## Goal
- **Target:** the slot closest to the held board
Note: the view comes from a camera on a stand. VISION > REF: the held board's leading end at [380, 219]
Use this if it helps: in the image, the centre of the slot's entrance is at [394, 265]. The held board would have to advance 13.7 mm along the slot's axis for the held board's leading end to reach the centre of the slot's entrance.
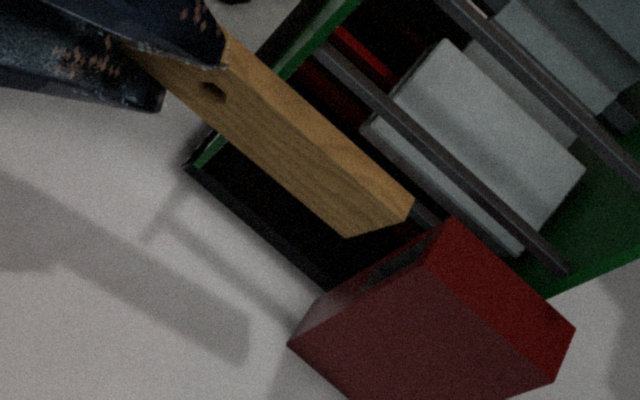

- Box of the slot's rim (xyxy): [360, 235, 430, 293]
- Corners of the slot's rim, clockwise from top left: [374, 269], [430, 235], [415, 260], [360, 293]
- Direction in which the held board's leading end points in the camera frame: [0.72, 0.61, 0.34]
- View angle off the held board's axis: 66 deg
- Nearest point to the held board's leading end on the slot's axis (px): [357, 232]
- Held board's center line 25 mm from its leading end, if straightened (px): [309, 156]
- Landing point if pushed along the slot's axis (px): [417, 253]

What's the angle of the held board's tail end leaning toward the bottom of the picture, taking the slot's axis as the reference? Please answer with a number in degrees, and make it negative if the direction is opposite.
1

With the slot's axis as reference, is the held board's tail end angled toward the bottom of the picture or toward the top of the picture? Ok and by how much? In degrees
1 deg down

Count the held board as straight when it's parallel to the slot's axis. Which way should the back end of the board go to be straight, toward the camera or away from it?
Away from the camera, by 12°.

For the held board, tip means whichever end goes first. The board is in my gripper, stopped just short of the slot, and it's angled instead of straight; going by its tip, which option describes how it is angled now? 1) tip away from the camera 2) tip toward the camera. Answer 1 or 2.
1

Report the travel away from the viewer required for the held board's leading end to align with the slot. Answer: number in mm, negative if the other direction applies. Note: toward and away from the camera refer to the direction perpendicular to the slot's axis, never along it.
10.7

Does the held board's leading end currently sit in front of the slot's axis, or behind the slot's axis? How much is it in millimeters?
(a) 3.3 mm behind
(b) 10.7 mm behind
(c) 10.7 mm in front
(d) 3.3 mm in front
c

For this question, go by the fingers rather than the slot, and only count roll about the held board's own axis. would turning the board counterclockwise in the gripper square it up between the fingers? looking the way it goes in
yes

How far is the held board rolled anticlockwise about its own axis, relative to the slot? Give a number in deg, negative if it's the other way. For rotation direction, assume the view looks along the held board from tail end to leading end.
-6

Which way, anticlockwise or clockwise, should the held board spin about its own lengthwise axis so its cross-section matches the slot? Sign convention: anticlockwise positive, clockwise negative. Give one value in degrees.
6
